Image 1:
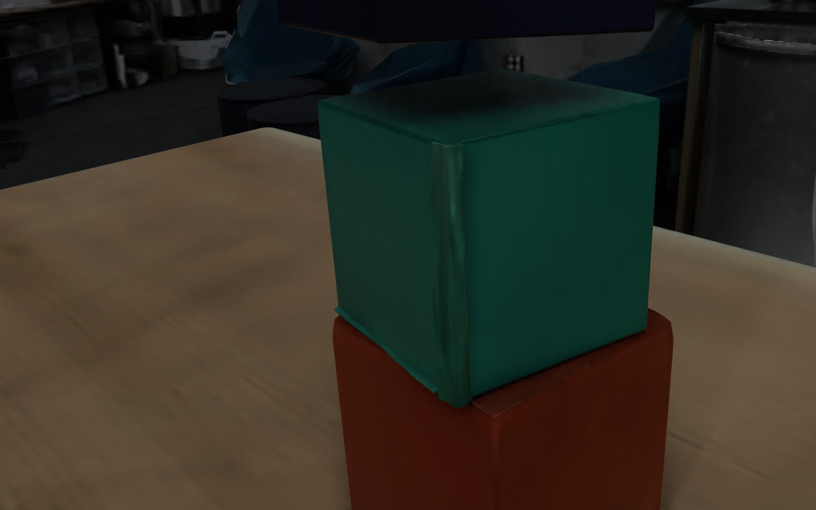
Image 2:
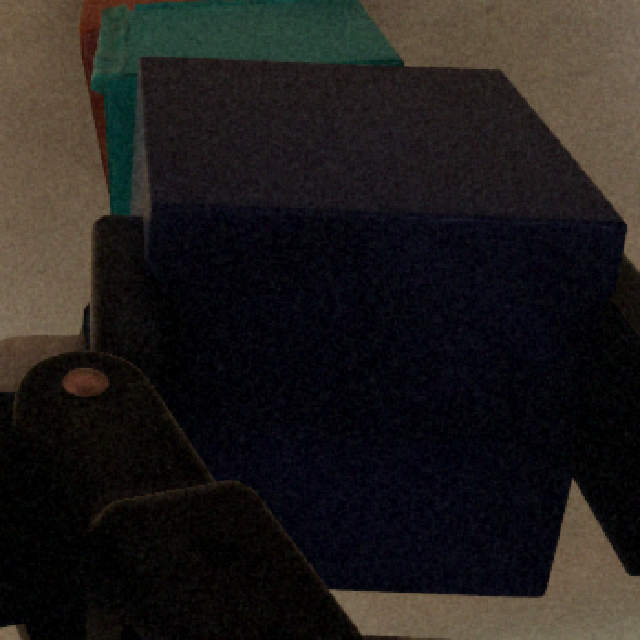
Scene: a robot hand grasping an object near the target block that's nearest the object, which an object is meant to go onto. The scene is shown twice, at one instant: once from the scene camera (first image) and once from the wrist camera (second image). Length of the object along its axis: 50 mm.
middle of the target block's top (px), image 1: (481, 99)
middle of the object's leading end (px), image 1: (451, 28)
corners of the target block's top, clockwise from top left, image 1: (313, 99), (502, 67), (670, 98), (449, 147)
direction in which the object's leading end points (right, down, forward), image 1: [0.00, 0.94, 0.34]
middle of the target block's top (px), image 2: (249, 207)
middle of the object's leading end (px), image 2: (302, 224)
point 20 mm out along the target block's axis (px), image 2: (260, 258)
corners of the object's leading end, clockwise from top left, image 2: (138, 54), (503, 68), (449, 378), (121, 364)
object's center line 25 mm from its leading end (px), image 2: (327, 308)
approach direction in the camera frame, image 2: [0.05, -0.35, 0.94]
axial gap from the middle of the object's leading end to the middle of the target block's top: 12.0 mm
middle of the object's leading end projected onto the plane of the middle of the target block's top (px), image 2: (293, 195)
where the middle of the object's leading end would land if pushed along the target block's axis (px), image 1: (453, 95)

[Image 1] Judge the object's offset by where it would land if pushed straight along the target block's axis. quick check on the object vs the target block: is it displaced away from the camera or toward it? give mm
away from the camera, 4.5 mm

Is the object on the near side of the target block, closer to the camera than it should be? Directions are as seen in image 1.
No

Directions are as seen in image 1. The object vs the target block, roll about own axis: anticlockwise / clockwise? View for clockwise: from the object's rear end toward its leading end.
clockwise

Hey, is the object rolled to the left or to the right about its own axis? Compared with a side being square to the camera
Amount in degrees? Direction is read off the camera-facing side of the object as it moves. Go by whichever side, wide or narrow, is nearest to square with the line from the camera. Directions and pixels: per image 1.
28° right

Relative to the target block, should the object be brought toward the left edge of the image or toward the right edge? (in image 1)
It should be brought toward the right edge.

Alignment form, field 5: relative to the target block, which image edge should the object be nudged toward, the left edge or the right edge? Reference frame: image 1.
Right edge

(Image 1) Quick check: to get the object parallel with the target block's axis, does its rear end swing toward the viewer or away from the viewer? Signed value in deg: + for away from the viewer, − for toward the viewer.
-3

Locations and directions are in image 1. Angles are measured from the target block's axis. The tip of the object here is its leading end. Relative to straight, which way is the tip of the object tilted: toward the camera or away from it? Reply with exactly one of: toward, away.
toward
